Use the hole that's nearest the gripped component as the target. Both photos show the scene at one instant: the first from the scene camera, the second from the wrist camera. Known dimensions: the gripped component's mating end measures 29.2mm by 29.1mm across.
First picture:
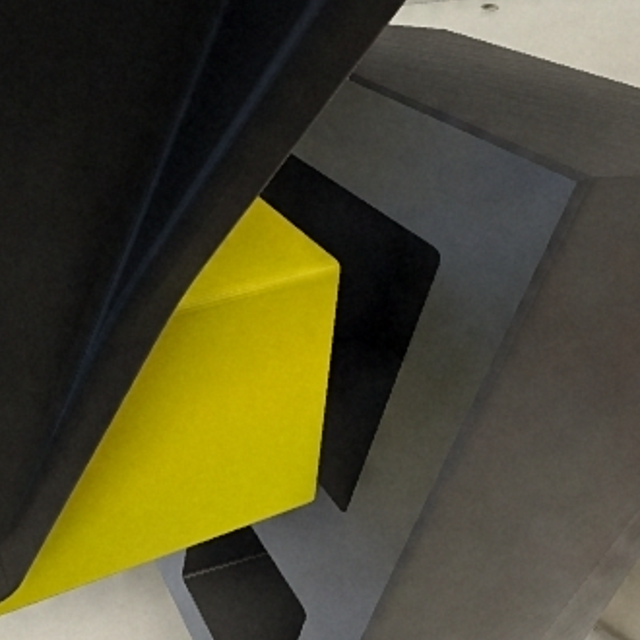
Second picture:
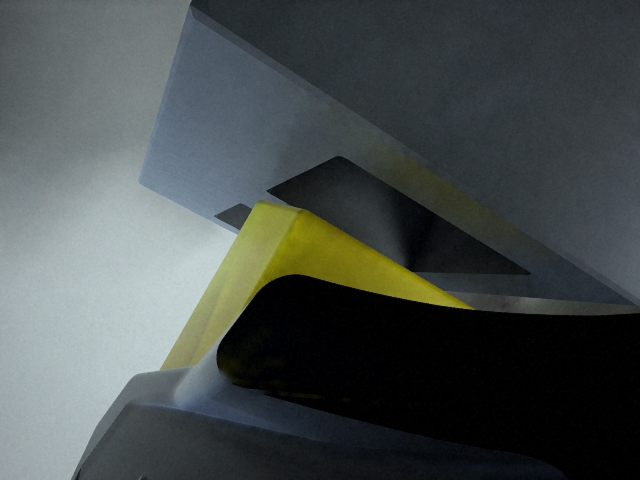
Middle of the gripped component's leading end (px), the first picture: (257, 321)
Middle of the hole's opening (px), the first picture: (301, 320)
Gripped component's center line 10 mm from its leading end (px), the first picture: (172, 345)
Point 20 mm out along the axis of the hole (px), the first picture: (128, 343)
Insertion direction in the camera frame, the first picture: [0.90, -0.16, 0.40]
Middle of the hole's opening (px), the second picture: (383, 227)
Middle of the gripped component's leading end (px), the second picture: (361, 251)
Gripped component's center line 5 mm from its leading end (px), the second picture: (344, 281)
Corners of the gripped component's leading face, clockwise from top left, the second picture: (258, 197), (302, 206), (494, 319), (397, 278)
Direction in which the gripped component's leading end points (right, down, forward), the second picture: [0.49, -0.87, 0.04]
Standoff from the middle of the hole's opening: 5 mm
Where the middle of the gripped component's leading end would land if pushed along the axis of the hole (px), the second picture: (373, 223)
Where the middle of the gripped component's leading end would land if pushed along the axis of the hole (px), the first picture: (293, 316)
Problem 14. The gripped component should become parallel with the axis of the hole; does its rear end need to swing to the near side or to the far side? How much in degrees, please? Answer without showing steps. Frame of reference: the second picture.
9.0 degrees to the near side
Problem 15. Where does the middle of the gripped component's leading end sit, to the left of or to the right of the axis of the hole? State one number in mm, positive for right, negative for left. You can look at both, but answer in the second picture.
-2
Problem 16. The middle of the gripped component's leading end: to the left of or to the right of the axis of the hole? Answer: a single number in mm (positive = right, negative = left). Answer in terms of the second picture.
-2
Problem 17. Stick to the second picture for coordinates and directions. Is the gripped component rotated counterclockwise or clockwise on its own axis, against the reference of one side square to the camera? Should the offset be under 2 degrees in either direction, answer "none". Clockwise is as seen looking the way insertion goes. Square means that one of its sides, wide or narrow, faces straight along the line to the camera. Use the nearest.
Clockwise
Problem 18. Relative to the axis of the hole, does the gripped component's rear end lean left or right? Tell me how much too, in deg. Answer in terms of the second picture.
5.2 degrees left
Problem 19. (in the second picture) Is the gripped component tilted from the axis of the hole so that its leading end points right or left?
Right
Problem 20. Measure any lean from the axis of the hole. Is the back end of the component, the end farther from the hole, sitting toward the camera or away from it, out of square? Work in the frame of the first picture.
Away from it
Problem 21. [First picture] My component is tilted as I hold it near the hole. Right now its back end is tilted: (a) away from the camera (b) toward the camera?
a
